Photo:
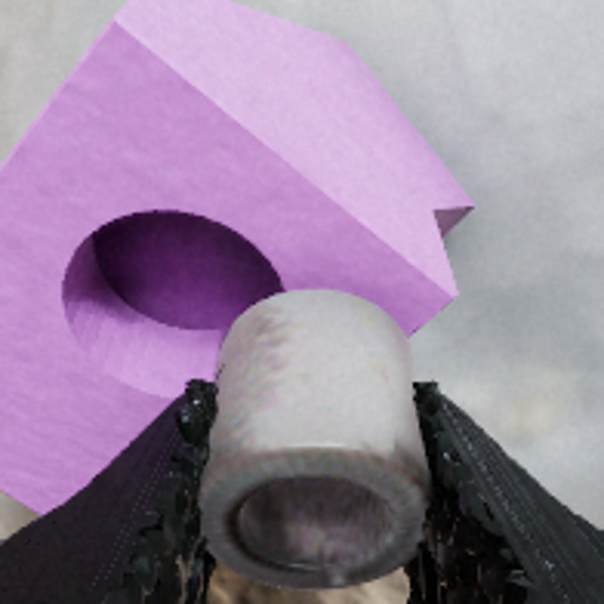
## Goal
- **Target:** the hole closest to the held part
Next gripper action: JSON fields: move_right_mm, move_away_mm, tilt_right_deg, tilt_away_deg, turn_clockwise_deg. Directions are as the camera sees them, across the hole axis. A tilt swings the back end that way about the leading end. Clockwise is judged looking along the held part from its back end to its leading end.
{"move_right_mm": -20.5, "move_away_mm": -5.5, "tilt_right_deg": 0, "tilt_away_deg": -1, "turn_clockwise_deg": 0}
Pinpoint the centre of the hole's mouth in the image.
[173, 312]
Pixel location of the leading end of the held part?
[314, 366]
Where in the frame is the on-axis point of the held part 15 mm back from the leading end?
[314, 440]
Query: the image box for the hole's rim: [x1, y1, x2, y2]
[62, 210, 288, 398]
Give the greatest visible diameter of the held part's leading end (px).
195 px
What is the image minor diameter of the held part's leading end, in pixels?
148 px
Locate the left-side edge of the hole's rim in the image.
[61, 295]
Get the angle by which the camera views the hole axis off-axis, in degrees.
36°
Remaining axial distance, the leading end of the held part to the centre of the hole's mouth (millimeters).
1.1 mm
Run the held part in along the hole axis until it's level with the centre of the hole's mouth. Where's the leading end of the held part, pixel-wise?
[314, 361]
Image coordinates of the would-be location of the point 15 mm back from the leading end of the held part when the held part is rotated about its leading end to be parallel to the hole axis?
[315, 439]
